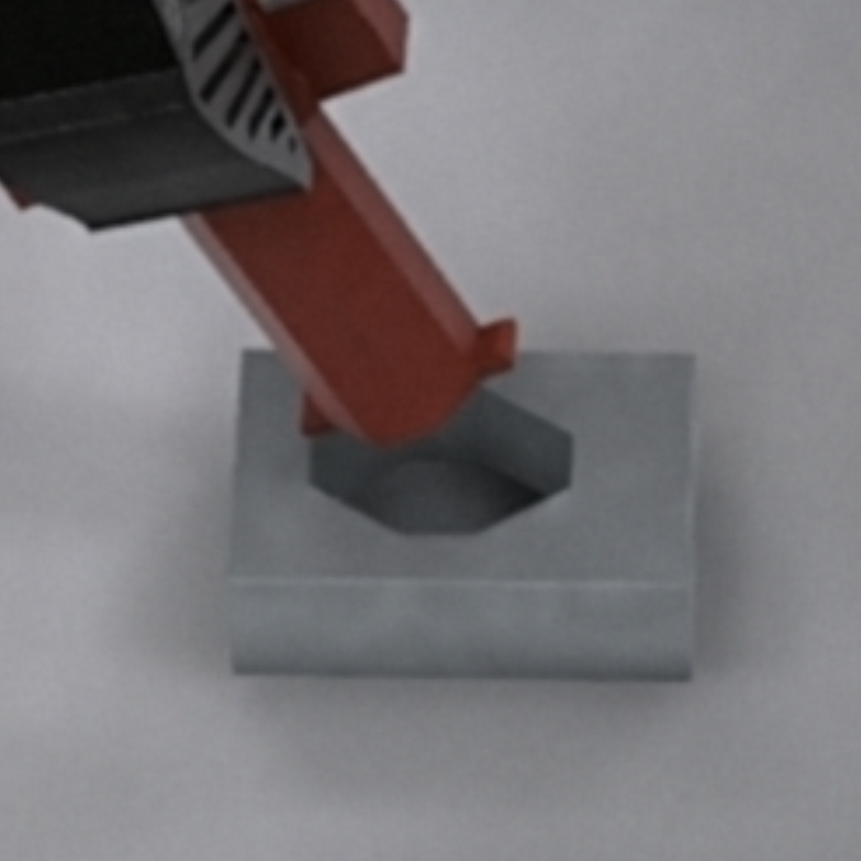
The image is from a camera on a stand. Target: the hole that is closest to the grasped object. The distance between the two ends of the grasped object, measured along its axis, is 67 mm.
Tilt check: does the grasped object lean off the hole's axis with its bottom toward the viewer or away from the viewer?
toward
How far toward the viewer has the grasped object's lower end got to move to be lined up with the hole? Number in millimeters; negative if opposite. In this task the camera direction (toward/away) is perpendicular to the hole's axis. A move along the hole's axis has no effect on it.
2.6
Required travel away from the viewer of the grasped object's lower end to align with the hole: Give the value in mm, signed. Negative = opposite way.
-2.6
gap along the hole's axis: 10.9 mm
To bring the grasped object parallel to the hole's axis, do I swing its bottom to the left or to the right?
left
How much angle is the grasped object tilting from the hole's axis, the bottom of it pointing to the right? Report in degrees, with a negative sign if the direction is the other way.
25.9
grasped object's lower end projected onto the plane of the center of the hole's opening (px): [420, 444]
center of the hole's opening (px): [440, 459]
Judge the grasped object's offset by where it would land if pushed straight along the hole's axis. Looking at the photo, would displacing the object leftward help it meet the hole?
No
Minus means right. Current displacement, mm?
2.4 mm
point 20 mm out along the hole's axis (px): [434, 357]
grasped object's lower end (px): [416, 388]
